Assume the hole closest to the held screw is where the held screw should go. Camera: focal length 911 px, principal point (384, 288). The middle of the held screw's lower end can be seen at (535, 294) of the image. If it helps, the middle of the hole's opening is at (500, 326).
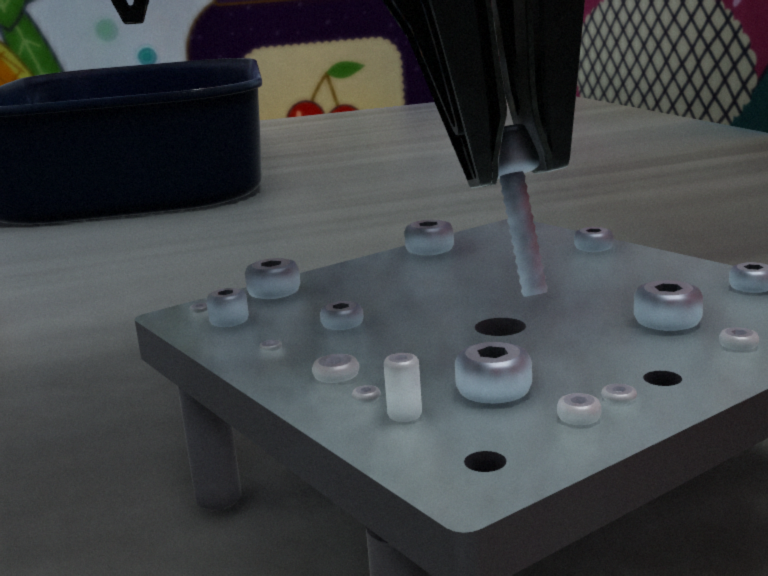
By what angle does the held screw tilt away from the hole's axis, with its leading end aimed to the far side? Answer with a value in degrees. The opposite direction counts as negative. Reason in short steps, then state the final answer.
If it were straight, the held screw would be seen about 71° from end-on
It's seen about 88° from end-on
Its upper end leans 88 - 71 = 17° to the far side, so its leading end points to the near side
=> -17

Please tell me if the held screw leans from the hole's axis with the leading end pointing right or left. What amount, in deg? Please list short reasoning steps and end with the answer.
Leading end at (535, 294)
30 mm back along its center line: (504, 137)
If it were straight, that would be at (532, 134)
The difference has a component of 27.8 px left
At about 5.55 px/mm, that's 27.8 / 5.55 = 5.0 mm
Its upper end leans asin(5.0 / 30) = 10° that way, so its leading end points right
=> Right, 10 degrees

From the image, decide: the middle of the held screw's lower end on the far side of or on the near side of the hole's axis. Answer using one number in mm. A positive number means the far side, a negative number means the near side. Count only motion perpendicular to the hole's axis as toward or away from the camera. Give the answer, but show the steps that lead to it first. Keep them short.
Leading end at (535, 294), hole at (500, 326)
Gap along the axis ≈ 7.9 mm
Pushed straight in, it lands at (536, 333)
Its miss has a component of 8.0 px to the near side
Scale that way ≈ 1.88 px/mm
Offset = 8.0 / 1.88 = 4.3 mm
=> -4.3

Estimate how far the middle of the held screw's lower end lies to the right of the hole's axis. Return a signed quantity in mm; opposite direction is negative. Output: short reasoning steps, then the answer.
Leading end at (535, 294), hole at (500, 326)
Gap along the axis ≈ 7.9 mm
Pushed straight in, it lands at (536, 333)
Its miss has a component of 35.9 px right
Scale that way ≈ 5.24 px/mm
Offset = 35.9 / 5.24 = 6.9 mm
=> +6.9
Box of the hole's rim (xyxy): [474, 317, 526, 336]
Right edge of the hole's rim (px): (526, 326)
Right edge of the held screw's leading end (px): (548, 291)
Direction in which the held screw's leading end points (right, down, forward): [0.19, 0.98, -0.01]
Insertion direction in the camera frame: [0.07, 0.95, 0.31]
